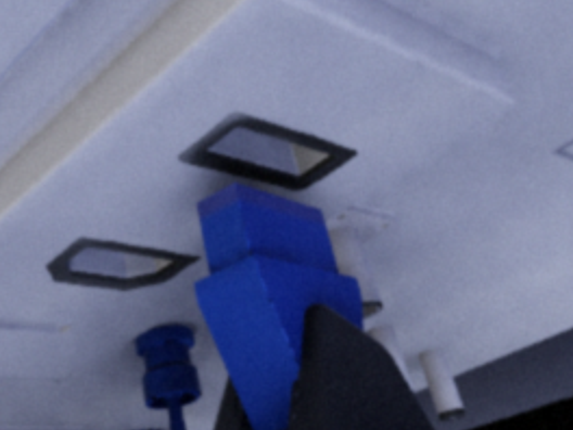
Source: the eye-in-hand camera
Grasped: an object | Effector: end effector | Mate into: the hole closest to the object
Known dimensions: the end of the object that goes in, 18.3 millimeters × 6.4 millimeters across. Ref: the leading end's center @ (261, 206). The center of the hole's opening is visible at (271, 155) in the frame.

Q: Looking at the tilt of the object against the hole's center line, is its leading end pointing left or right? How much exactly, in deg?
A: right, 1°

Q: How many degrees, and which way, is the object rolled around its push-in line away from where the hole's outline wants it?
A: 7° clockwise.

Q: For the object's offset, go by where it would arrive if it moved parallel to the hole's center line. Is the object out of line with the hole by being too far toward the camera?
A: Yes

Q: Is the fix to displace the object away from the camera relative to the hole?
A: Yes

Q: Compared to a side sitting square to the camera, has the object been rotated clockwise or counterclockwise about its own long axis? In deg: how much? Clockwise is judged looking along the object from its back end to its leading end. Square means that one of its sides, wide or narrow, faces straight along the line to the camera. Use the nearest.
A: counterclockwise, 34°
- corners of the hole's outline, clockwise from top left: (200, 154), (238, 125), (338, 156), (300, 181)
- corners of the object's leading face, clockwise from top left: (195, 203), (235, 182), (321, 210), (284, 227)
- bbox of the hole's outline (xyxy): [200, 125, 338, 181]
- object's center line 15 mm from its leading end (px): (289, 325)
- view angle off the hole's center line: 62°
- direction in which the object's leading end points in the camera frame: [-0.17, -0.81, 0.56]
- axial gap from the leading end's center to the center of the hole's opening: 8 mm
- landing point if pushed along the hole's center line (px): (248, 154)
